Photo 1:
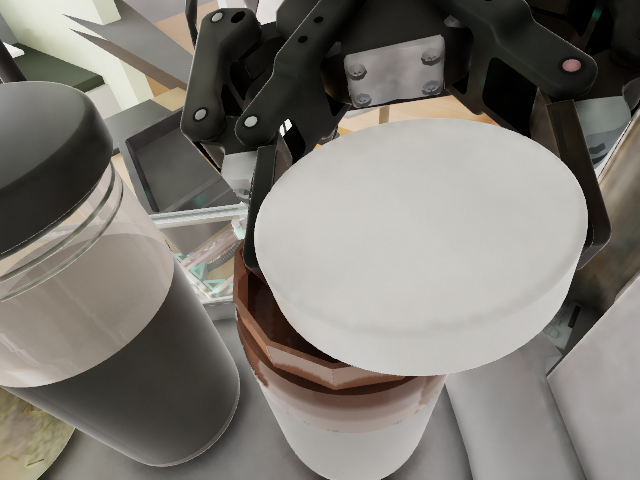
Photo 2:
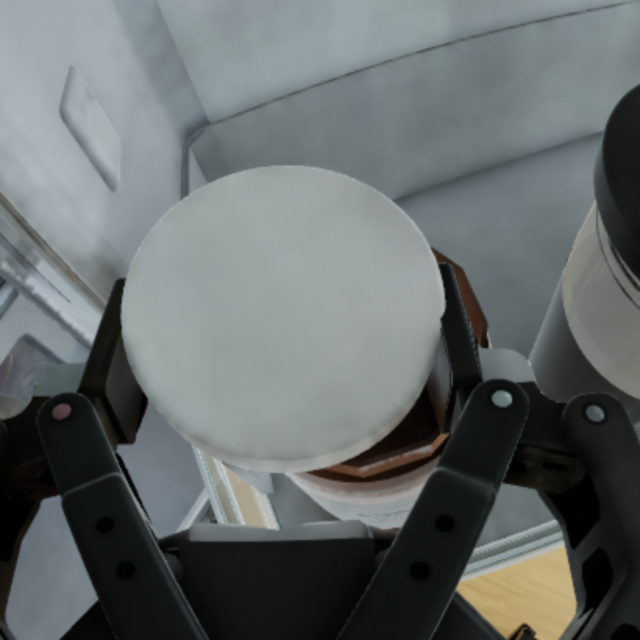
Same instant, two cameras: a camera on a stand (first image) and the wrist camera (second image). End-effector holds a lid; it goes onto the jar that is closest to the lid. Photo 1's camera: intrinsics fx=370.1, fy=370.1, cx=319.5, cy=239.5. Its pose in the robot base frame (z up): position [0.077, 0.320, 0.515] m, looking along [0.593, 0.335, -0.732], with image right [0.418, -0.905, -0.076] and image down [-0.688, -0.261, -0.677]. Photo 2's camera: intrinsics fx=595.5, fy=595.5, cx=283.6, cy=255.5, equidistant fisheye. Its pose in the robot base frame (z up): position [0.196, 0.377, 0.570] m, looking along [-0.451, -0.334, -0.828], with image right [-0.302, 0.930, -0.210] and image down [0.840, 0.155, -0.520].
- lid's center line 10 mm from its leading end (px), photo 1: [403, 213]
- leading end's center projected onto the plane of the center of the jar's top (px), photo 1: [402, 263]
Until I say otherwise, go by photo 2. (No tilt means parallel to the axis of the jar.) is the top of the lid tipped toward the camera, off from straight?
yes
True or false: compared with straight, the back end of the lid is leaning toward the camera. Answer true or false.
true
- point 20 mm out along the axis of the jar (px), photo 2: [346, 300]
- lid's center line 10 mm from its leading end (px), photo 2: [282, 304]
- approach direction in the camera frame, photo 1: [0.08, 0.68, 0.73]
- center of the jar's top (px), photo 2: [355, 336]
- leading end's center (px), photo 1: [405, 241]
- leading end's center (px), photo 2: [284, 322]
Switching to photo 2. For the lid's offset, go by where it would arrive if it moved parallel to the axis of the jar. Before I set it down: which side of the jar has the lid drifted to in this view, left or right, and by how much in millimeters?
Left, 15 millimeters
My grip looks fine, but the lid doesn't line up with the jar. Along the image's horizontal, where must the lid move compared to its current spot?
To the right of it.
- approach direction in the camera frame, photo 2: [0.21, 0.52, 0.83]
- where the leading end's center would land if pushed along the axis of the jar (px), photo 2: [291, 337]
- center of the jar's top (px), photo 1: [344, 257]
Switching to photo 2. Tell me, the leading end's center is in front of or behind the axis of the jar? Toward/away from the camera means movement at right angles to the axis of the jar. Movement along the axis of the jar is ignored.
behind
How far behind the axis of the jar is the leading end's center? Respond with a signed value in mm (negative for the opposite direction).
6
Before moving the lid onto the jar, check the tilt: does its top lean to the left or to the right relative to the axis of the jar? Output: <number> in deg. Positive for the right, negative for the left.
8
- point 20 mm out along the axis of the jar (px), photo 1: [342, 205]
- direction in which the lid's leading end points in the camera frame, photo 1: [0.23, 0.70, 0.68]
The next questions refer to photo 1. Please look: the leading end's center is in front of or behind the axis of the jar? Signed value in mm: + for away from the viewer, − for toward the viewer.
-1
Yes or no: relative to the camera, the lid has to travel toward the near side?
No
